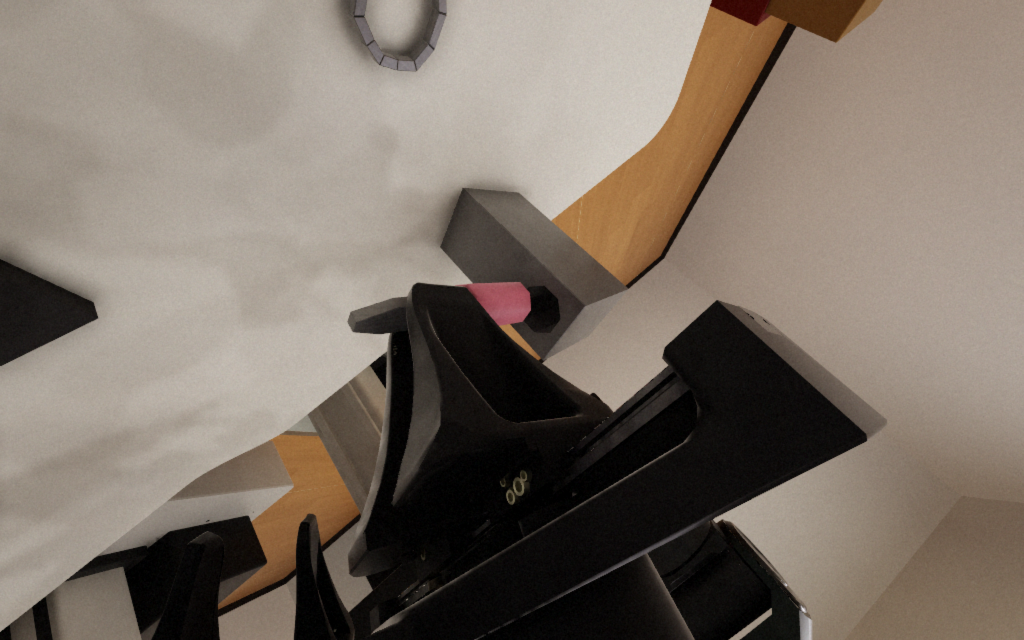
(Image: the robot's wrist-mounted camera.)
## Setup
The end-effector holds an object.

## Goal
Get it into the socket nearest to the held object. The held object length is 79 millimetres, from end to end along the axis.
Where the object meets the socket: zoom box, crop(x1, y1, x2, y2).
crop(460, 250, 580, 370)
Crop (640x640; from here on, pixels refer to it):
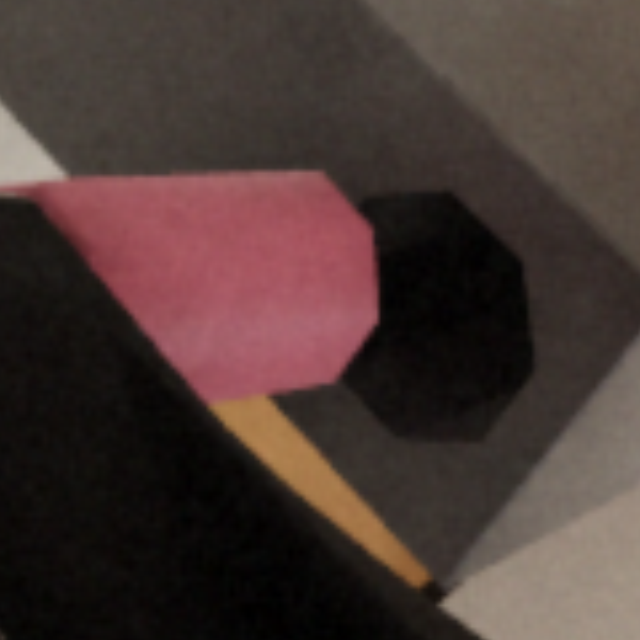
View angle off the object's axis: 41°
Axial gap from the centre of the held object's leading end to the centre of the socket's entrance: 12.0 mm
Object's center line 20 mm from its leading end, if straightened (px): [149, 321]

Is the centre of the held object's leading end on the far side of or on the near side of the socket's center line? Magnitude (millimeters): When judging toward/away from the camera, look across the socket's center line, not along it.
Far side, 2.6 mm

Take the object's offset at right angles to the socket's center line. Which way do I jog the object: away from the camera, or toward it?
toward
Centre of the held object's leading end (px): [301, 277]
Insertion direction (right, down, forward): [0.64, -0.22, 0.74]

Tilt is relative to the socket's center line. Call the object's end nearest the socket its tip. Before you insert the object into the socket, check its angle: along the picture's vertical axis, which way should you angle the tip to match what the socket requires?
Up

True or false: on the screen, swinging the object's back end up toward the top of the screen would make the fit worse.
True
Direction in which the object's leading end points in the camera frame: [0.66, -0.11, 0.74]
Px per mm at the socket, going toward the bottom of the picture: 10.5
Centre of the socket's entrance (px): [422, 318]
